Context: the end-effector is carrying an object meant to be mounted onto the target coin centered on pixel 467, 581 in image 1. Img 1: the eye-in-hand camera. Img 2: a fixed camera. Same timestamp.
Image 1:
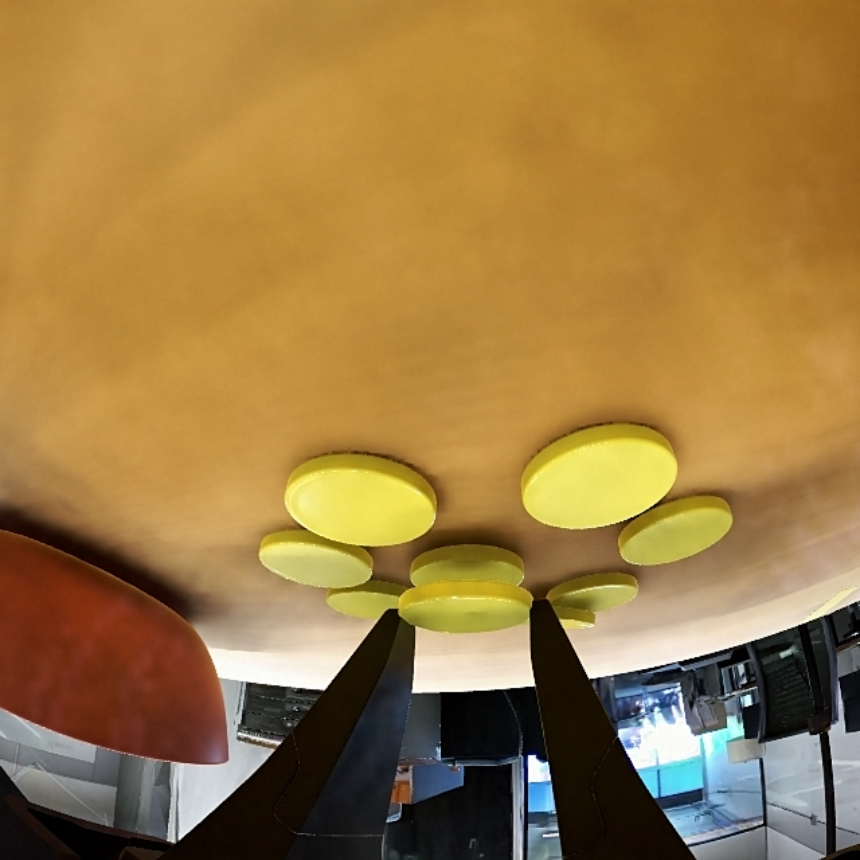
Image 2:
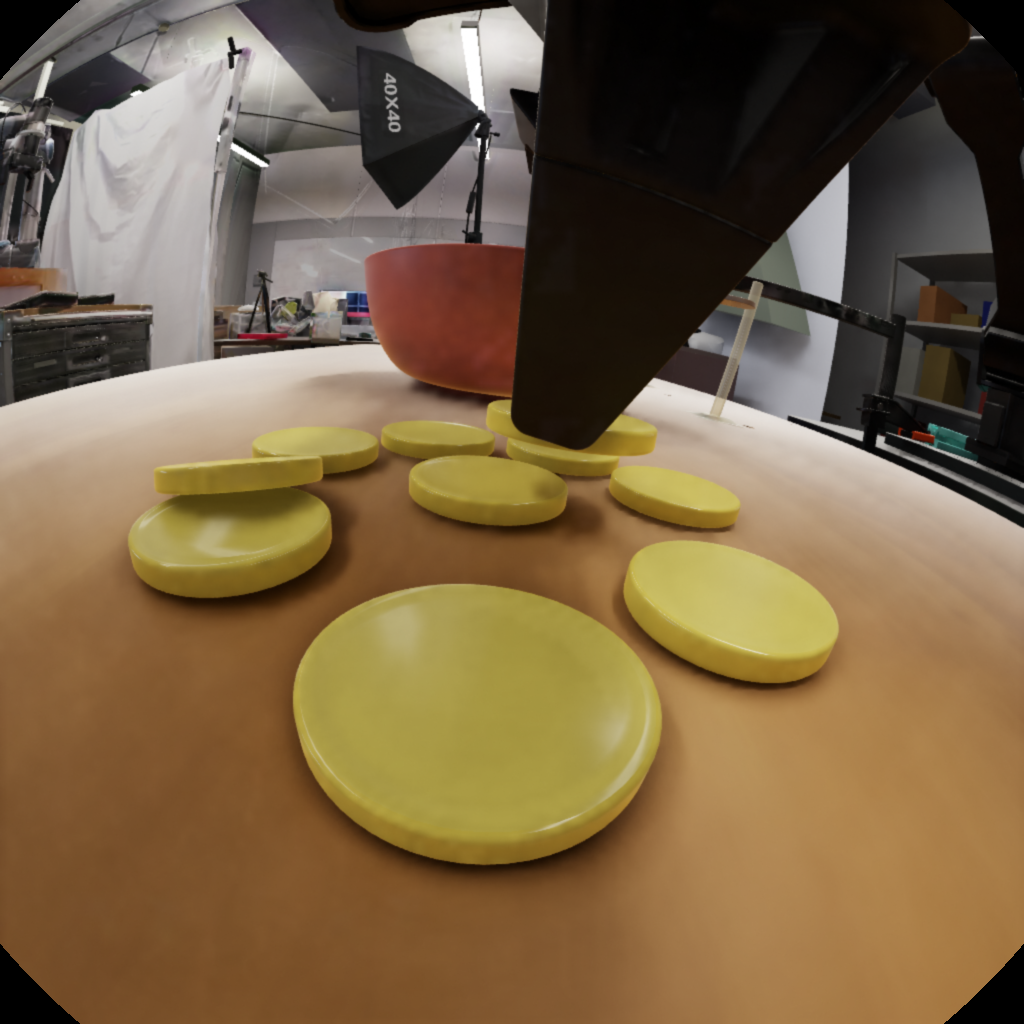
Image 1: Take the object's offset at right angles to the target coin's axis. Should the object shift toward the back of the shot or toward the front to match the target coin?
Toward the back

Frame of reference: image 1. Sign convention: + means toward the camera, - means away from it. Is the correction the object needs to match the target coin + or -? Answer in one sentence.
The correction is -.

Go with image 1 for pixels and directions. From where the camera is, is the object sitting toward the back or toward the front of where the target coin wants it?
front
